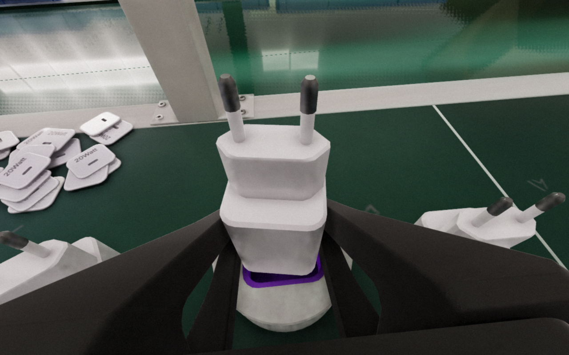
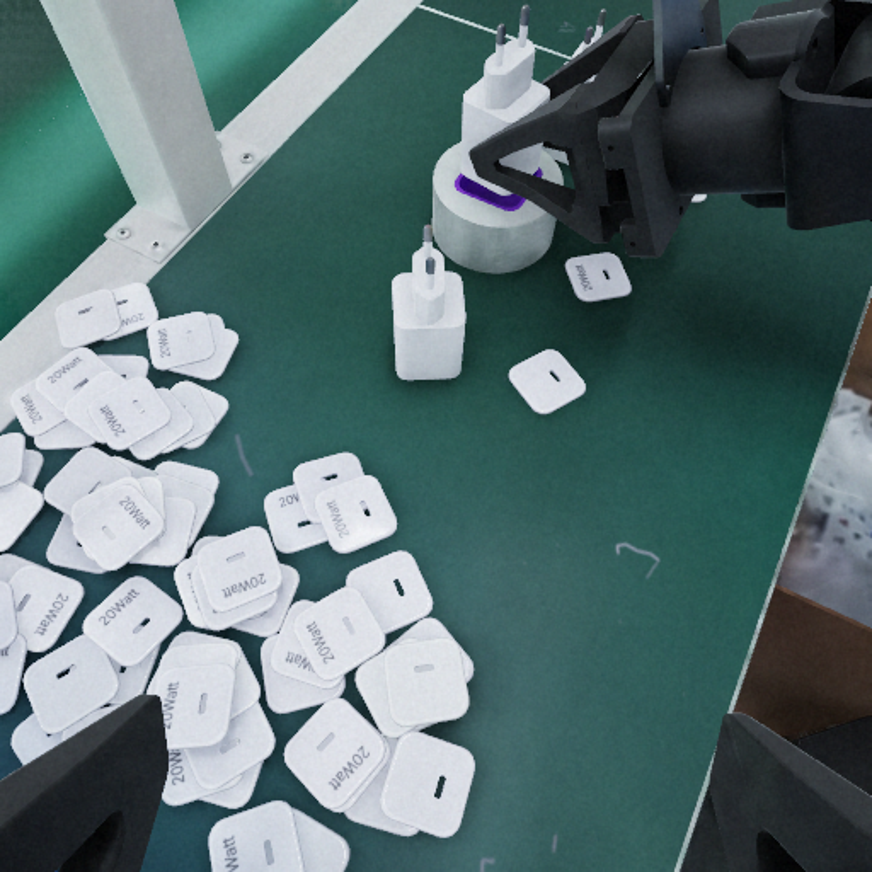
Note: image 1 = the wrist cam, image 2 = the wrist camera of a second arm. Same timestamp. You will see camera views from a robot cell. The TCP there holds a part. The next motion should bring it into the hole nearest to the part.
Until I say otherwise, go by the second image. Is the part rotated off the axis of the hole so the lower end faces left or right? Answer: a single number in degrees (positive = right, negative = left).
+1
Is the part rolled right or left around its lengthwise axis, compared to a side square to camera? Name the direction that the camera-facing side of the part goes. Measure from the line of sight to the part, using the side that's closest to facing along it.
left
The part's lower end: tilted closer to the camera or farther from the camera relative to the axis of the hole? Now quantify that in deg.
1 degree closer
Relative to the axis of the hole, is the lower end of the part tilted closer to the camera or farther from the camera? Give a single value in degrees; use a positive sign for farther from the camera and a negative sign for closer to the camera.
-1
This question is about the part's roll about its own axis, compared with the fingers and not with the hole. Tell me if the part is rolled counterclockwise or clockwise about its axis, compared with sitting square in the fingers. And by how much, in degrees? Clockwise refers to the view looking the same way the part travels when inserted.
9 degrees clockwise
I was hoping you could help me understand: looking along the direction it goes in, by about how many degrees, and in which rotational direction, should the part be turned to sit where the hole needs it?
10° counterclockwise
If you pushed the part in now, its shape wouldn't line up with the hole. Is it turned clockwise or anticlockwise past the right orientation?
It's turned clockwise past it.
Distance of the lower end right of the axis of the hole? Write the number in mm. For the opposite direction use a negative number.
+0.1
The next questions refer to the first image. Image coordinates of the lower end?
(280, 238)
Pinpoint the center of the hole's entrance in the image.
(281, 243)
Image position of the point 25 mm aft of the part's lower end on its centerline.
(278, 211)
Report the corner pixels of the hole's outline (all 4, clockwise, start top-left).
(247, 215), (310, 209), (323, 276), (247, 284)
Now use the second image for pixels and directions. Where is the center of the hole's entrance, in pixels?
(498, 178)
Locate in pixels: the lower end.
(499, 168)
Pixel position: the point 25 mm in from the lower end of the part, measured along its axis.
(503, 127)
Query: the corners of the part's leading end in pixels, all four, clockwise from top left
(455, 172), (493, 139), (543, 165), (507, 199)
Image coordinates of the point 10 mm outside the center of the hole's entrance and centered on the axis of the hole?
(500, 163)
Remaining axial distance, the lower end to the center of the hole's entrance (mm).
6.8 mm
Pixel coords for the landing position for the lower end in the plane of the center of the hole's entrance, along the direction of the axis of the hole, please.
(498, 179)
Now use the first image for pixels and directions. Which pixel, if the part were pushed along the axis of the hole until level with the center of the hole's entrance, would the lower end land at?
(281, 243)
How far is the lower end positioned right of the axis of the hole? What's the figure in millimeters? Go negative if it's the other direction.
-0.4
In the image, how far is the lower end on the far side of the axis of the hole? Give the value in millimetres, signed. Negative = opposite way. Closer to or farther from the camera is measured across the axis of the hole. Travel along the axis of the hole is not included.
-0.2
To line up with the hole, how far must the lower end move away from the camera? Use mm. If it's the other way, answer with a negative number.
+0.2
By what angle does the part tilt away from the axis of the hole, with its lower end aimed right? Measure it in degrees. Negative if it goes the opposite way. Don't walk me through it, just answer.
0
